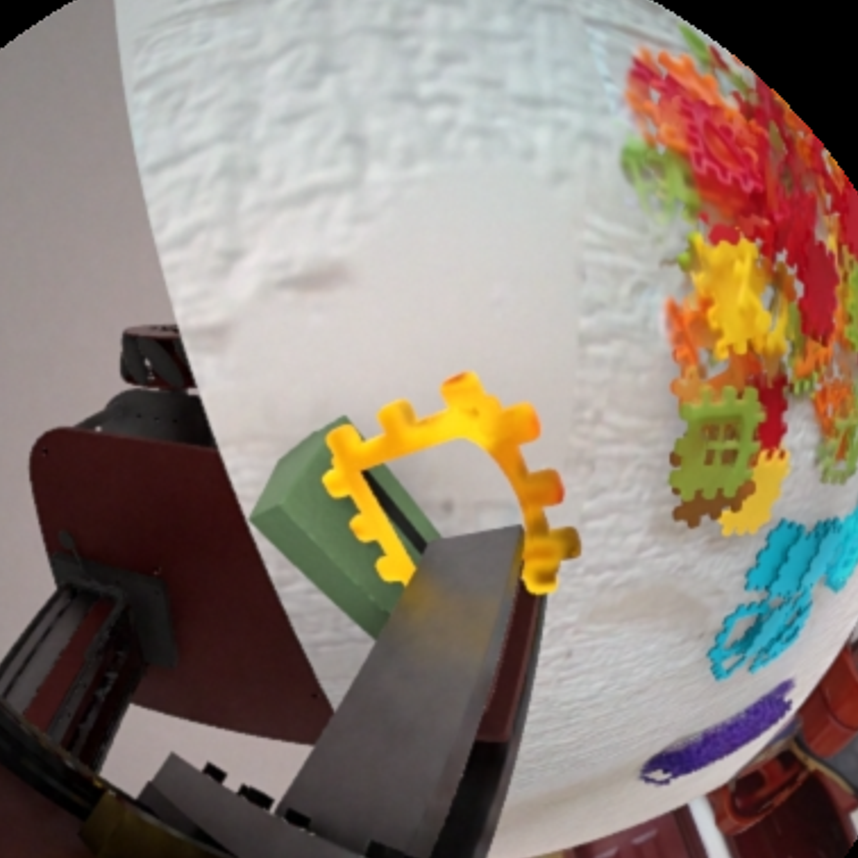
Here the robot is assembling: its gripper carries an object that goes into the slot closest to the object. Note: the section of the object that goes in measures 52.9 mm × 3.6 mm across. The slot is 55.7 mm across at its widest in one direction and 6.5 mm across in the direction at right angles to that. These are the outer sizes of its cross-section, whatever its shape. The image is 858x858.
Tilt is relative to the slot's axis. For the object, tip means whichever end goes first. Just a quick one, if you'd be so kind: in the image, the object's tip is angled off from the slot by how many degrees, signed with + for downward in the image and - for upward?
-5°
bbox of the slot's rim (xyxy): [351, 458, 445, 576]
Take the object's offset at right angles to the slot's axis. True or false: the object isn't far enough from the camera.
True
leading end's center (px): (356, 530)
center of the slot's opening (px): (402, 522)
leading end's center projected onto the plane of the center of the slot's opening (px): (333, 537)
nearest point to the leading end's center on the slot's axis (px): (423, 515)
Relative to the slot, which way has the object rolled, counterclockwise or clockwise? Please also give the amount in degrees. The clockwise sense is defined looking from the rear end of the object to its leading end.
clockwise, 9°
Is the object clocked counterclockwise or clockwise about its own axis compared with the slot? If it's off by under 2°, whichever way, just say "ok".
clockwise
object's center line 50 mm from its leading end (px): (542, 487)
